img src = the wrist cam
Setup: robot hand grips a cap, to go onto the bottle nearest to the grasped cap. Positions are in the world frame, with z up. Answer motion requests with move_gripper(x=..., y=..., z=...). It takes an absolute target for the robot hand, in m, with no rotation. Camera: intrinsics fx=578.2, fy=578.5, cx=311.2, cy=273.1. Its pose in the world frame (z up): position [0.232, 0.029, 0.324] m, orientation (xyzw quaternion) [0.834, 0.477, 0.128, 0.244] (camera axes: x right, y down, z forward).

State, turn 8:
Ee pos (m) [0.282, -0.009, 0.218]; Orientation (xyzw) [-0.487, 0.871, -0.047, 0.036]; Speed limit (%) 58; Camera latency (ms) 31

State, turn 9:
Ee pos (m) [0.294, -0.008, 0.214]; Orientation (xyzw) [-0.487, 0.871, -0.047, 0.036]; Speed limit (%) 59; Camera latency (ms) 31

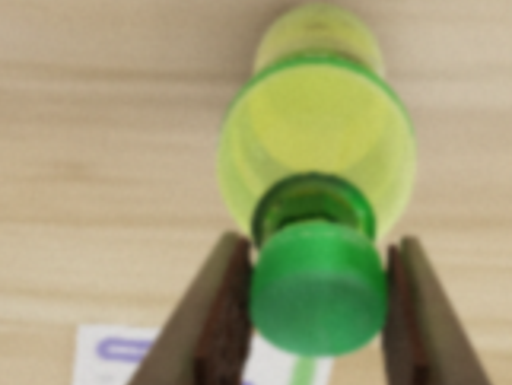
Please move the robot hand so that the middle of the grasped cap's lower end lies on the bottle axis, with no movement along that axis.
move_gripper(x=0.293, y=-0.009, z=0.214)
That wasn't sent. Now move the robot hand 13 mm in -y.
move_gripper(x=0.294, y=-0.021, z=0.214)
